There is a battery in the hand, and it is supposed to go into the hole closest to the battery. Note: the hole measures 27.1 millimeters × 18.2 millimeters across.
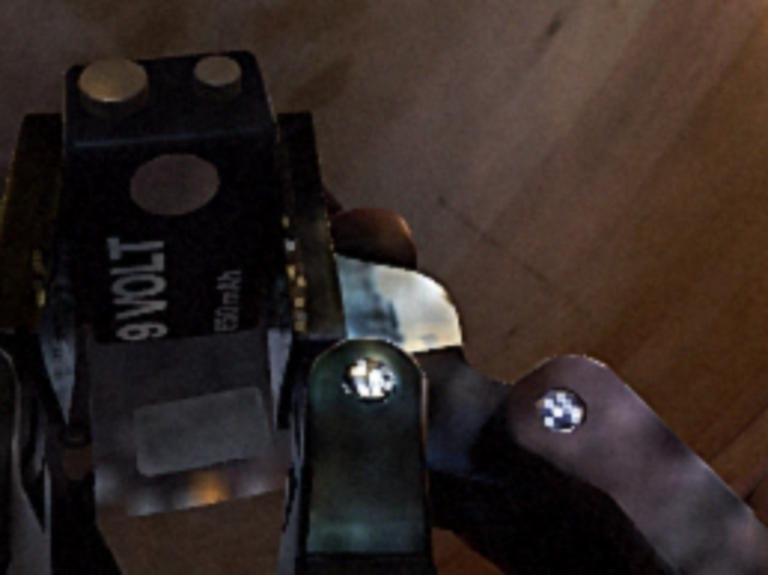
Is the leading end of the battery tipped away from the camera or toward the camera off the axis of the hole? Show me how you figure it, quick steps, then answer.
If it were straight, the battery would be seen about 43° from end-on
It's seen about 35° from end-on
Its rear end leans 43 - 35 = 8° toward the camera, so its leading end points away from the camera
Final answer: Away
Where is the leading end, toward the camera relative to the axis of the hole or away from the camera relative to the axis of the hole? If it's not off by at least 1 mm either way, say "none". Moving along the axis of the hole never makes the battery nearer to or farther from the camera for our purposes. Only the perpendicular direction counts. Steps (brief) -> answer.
Leading end at [172, 300], hole at [200, 430]
Gap along the axis ≈ 48.7 mm
Pushed straight in, it lands at [210, 455]
Its miss has a component of 26.3 px toward the camera
Scale that way ≈ 3.9 px/mm
Offset = 26.3 / 3.9 = 6.7 mm
Final answer: Toward
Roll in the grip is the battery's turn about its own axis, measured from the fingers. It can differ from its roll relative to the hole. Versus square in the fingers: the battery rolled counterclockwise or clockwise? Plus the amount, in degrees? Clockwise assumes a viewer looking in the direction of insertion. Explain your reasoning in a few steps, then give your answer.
Across its leading end, its midline runs from [91, 307] to [252, 291]
Square in the fingers, that would run from [91, 299] to [253, 299]
So it's rolled about 7° counterclockwise
Final answer: Counterclockwise, 7°
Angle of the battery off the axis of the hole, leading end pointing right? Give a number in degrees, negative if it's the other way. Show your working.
Leading end at [172, 300]
30 mm back along its center line: [168, 175]
If it were straight, that would be at [138, 157]
The difference has a component of 25.2 px right
At about 7.29 px/mm, that's 25.2 / 7.29 = 3.5 mm
Its rear end leans asin(3.5 / 30) = 7° that way, so its leading end points left
Final answer: -7
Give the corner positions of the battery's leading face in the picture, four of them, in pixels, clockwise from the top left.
[89, 267], [243, 252], [261, 333], [93, 350]
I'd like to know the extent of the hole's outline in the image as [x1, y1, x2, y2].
[131, 384, 275, 477]
